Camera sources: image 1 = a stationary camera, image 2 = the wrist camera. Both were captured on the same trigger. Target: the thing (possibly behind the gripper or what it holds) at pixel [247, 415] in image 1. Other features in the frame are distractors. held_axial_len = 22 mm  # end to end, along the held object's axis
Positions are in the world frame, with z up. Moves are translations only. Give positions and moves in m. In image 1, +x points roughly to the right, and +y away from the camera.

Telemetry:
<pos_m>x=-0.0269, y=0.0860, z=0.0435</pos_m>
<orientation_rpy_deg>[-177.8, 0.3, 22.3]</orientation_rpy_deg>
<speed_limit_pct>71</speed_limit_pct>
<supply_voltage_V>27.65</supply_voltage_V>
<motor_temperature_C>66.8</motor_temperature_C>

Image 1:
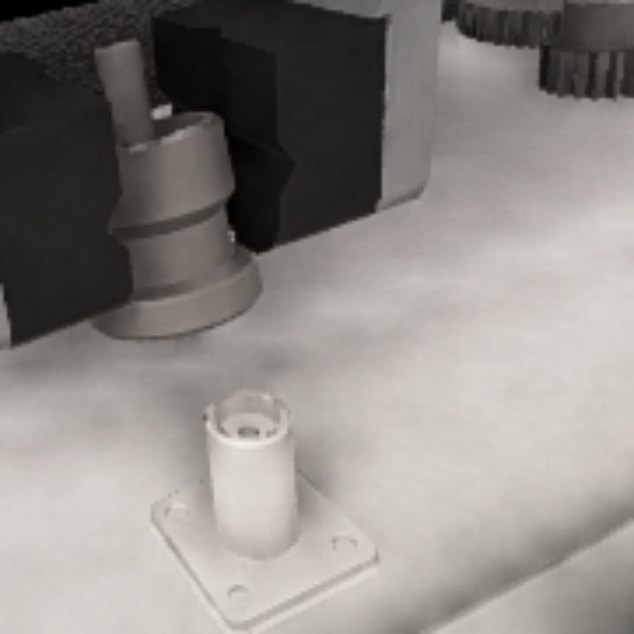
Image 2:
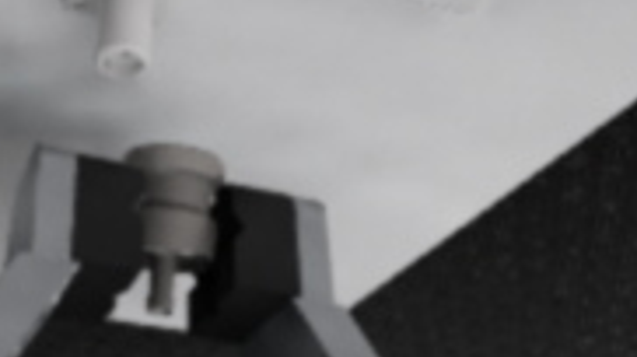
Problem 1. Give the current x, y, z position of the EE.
x=-0.0269, y=0.0860, z=0.0435
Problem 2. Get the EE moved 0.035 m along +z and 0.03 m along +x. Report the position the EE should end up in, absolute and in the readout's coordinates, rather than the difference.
x=0.0031, y=0.0860, z=0.0785
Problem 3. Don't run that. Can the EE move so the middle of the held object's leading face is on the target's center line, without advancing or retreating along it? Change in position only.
x=0.0061, y=0.0055, z=0.0000
